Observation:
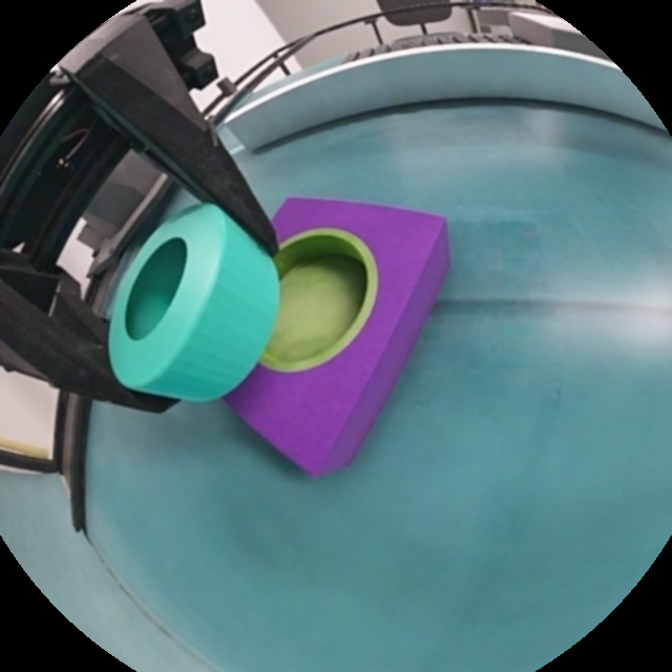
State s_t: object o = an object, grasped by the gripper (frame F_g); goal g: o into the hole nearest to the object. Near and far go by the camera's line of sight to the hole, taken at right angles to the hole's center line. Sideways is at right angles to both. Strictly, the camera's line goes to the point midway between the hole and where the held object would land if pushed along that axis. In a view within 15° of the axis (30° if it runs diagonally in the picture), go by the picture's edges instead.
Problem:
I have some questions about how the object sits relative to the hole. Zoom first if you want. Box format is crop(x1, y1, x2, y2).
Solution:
crop(30, 180, 420, 570)
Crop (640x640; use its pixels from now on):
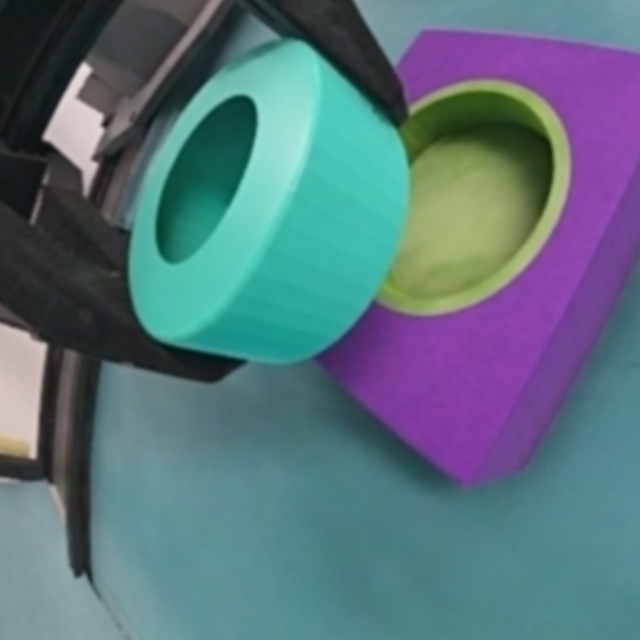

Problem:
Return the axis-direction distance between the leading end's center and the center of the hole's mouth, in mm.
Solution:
21.0

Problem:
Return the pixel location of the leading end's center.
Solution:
[296, 224]

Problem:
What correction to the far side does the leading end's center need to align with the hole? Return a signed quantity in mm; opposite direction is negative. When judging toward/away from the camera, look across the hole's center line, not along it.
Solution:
-1.9

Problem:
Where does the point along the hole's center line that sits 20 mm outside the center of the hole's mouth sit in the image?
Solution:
[376, 127]

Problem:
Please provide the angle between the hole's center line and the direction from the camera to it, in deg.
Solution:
43

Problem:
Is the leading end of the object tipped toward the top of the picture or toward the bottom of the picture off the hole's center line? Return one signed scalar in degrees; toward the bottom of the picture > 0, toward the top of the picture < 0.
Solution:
0

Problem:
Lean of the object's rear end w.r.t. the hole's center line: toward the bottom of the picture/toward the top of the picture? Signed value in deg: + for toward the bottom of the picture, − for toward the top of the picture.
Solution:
0

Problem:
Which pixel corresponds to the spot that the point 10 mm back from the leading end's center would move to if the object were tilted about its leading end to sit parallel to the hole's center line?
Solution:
[247, 199]

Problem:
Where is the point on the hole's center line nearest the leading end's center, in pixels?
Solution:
[372, 124]

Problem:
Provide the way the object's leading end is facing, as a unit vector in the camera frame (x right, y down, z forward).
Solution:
[0.36, 0.29, 0.89]

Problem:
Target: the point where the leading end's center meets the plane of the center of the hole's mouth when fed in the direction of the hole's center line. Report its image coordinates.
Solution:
[377, 266]

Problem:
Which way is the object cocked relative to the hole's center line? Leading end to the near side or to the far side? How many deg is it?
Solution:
4° to the far side

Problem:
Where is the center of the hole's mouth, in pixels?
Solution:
[441, 184]
